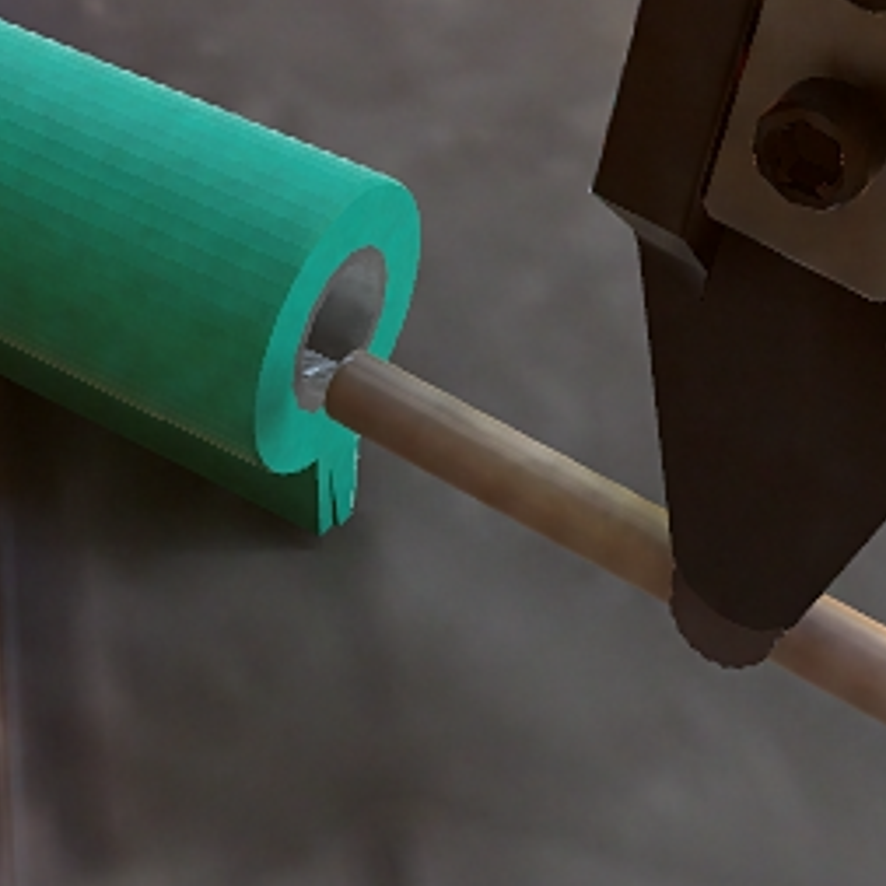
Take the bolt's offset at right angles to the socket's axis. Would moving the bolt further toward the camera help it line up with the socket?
No
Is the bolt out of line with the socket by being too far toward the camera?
Yes
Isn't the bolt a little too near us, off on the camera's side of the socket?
Yes
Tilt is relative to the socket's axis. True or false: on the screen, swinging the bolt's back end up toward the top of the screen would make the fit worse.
False
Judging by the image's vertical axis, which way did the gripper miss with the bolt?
Down
